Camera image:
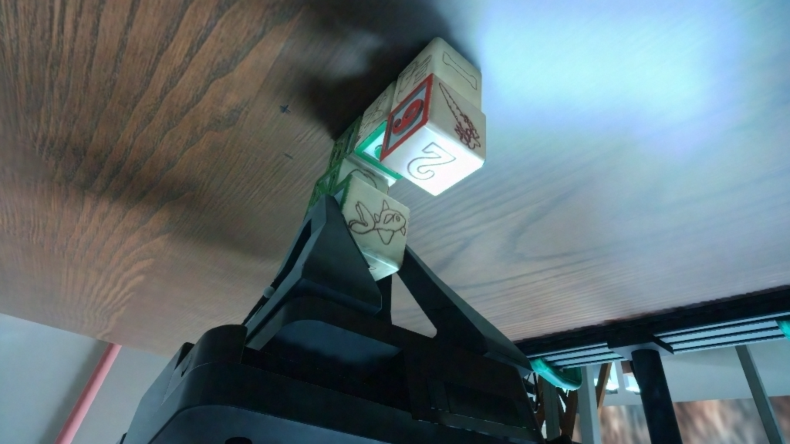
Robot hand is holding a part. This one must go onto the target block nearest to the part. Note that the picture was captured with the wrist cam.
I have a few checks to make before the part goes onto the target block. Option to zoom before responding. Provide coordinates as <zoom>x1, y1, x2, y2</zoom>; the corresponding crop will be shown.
<zoom>270, 50, 470, 250</zoom>
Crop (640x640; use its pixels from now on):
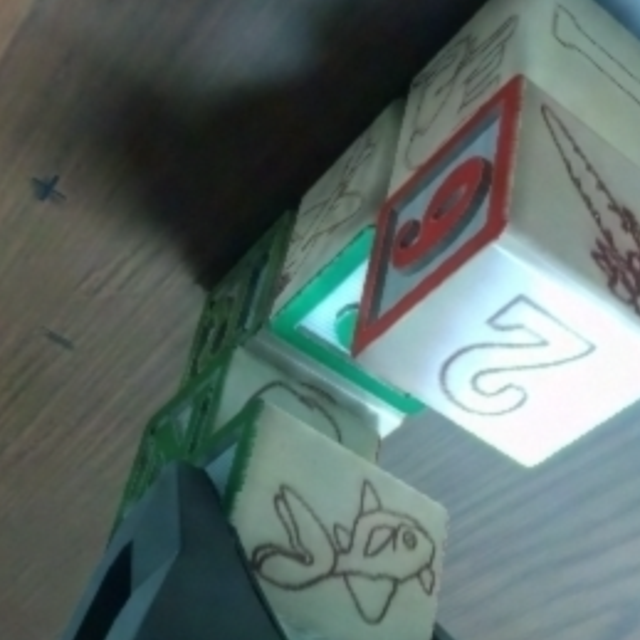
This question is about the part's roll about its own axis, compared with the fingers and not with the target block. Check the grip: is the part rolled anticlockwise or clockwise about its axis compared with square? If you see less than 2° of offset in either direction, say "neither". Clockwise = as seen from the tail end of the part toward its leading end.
neither
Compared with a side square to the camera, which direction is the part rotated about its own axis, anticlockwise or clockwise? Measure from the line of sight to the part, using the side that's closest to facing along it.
clockwise
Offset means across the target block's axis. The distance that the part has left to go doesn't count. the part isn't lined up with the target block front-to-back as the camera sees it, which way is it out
forward, toward the camera
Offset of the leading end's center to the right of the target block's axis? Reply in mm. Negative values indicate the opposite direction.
-9.0
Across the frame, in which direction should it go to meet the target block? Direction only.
right
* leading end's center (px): (296, 496)
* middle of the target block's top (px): (394, 329)
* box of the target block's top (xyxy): [260, 219, 534, 421]
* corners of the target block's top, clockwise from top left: (260, 328), (373, 219), (534, 329), (411, 421)
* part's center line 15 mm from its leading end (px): (274, 589)
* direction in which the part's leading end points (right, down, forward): [0.14, -0.82, 0.56]
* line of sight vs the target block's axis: 46°
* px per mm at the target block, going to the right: 6.5
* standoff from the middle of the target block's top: 37.8 mm
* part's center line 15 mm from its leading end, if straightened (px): (275, 589)
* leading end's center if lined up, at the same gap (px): (357, 526)
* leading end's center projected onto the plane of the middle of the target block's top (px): (340, 298)
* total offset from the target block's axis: 9.9 mm
